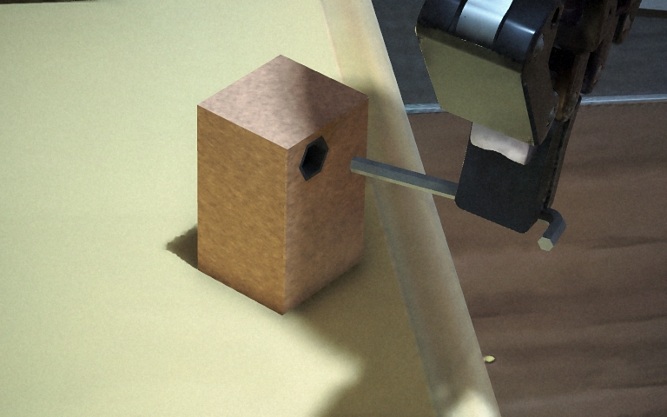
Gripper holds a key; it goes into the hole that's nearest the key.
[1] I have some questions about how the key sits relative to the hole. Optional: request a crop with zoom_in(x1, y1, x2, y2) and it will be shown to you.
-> zoom_in(240, 50, 440, 250)
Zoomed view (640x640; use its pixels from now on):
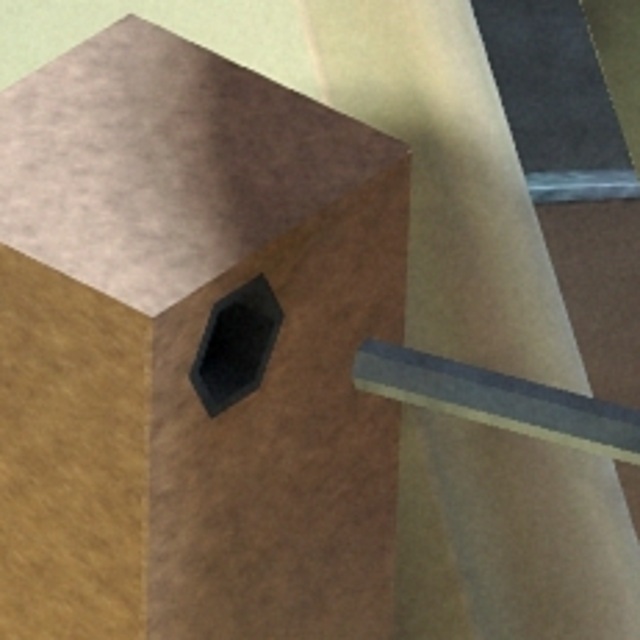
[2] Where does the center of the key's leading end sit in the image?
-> (361, 362)
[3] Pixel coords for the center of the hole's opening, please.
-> (236, 346)
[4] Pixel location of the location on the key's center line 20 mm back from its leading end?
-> (579, 422)
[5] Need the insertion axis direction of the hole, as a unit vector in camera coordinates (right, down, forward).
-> [-0.77, -0.39, 0.51]
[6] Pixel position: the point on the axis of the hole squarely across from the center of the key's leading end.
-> (357, 406)
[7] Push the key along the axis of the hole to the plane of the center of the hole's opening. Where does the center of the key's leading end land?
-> (240, 302)
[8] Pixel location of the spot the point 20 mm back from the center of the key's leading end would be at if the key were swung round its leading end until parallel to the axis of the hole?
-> (548, 455)
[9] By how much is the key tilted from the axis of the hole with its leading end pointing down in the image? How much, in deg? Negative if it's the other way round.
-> 10
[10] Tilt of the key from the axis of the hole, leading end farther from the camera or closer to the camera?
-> closer
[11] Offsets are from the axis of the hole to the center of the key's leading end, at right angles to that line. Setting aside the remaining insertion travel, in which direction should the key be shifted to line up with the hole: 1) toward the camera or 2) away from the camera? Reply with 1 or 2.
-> 2
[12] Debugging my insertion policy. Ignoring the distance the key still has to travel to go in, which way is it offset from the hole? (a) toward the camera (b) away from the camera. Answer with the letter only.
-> a
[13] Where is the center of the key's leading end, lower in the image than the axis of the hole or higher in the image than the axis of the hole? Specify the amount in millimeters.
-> higher, 3.4 mm
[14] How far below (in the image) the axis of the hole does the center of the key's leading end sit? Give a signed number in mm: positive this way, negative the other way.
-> -3.4
